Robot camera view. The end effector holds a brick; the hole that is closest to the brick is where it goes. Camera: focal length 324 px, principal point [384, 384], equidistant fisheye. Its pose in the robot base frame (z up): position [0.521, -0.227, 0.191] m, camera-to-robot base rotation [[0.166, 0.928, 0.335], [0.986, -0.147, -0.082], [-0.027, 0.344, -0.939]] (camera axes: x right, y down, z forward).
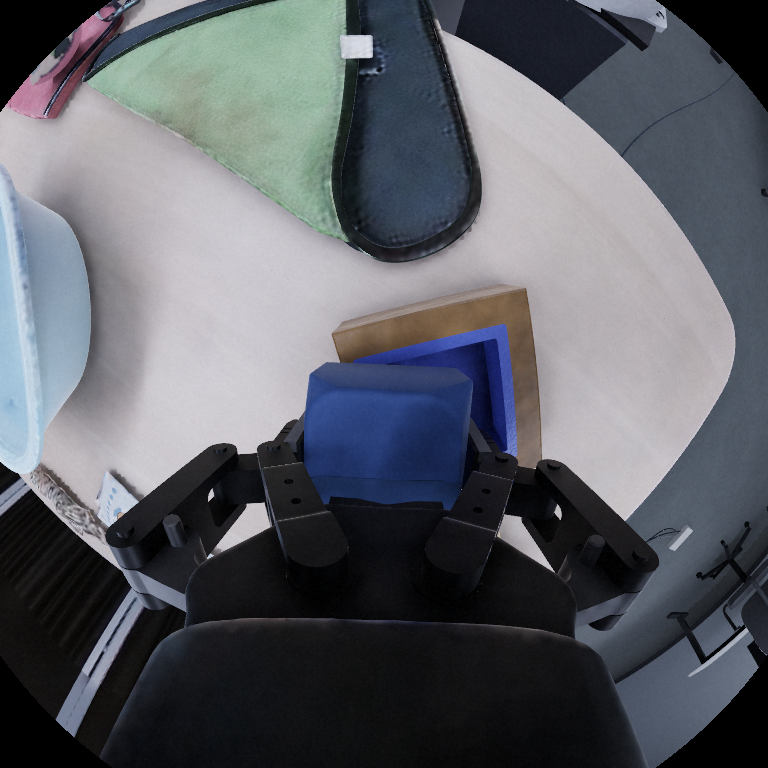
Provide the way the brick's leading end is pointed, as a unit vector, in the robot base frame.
[0.14, -0.04, -0.99]

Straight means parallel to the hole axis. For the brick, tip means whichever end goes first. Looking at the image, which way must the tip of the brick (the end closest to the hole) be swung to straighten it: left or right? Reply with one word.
right

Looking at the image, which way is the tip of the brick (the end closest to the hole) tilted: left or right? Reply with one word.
left

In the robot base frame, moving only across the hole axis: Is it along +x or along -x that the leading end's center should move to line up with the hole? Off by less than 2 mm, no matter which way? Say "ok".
ok
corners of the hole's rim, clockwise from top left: [367, 368], [496, 338], [510, 451], [399, 477]

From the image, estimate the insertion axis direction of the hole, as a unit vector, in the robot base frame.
[0.00, 0.00, -1.00]

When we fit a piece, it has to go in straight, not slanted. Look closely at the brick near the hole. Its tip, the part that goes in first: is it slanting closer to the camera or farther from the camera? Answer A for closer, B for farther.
B

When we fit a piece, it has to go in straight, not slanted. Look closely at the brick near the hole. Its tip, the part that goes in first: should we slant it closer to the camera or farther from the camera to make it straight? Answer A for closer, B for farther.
A
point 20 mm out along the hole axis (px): [451, 432]
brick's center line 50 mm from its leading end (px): [387, 476]
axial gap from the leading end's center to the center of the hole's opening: 8.0 mm
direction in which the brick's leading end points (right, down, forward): [0.02, -0.20, 0.98]
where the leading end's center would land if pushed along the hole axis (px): [388, 422]

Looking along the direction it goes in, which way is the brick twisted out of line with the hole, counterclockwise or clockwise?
It's twisted 17° clockwise out of line.
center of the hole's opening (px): [445, 413]
